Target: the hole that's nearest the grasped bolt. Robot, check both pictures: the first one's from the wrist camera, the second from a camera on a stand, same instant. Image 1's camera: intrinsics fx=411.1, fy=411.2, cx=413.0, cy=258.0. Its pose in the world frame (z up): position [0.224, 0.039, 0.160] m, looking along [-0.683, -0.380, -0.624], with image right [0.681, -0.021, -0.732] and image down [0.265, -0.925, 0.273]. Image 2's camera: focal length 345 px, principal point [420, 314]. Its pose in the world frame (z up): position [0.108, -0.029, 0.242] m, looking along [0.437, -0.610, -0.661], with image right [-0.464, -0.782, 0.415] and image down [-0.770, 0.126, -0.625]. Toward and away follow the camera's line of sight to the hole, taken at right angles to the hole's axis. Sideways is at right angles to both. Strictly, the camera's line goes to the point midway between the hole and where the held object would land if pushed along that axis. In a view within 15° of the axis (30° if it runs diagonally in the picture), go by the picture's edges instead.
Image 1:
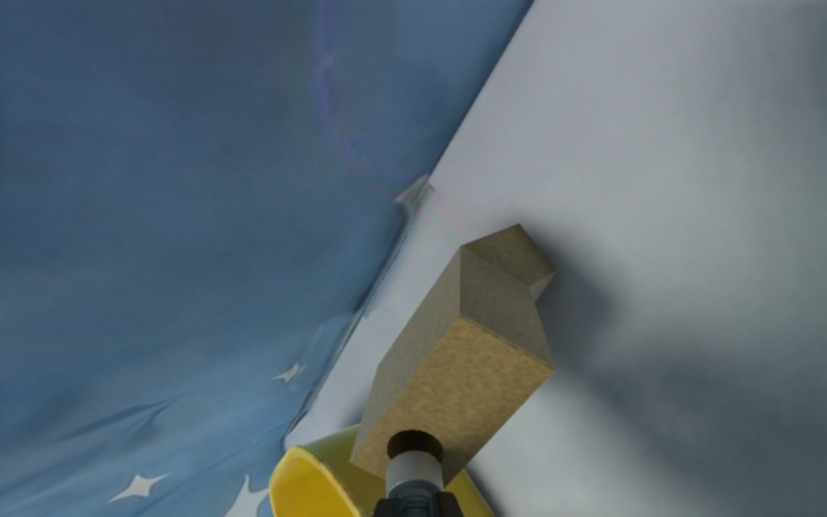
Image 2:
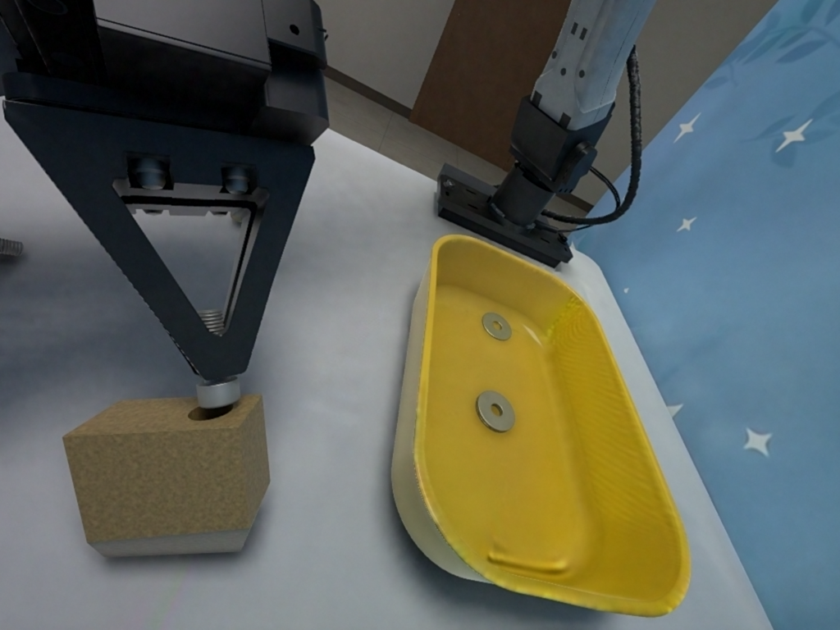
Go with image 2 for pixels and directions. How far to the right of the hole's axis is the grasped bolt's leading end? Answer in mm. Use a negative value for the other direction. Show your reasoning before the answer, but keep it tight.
Leading end at [220, 402], hole at [211, 410]
Gap along the axis ≈ 2.3 mm
Pushed straight in, it lands at [221, 408]
Its miss has a component of 10.1 px to the right
Scale that way ≈ 3.33 px/mm
Offset = 10.1 / 3.33 = 3.0 mm
Final answer: 3.0
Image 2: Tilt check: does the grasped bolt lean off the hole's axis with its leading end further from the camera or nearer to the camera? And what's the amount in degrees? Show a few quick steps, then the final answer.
If it were straight, the grasped bolt would be seen about 67° from end-on
It's seen about 75° from end-on
Its rear end leans 75 - 67 = 8° further from the camera, so its leading end points nearer to the camera
Final answer: 8° nearer
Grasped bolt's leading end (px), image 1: [413, 468]
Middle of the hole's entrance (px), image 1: [415, 451]
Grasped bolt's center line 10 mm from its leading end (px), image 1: [415, 508]
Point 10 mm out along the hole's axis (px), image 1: [410, 488]
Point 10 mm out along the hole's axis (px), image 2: [207, 384]
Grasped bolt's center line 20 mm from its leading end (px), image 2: [213, 347]
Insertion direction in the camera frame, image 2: [-0.01, 0.98, 0.21]
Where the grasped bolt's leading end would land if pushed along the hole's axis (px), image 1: [414, 460]
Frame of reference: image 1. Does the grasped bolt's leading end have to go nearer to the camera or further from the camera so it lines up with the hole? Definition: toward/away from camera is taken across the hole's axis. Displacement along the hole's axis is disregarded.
Nearer
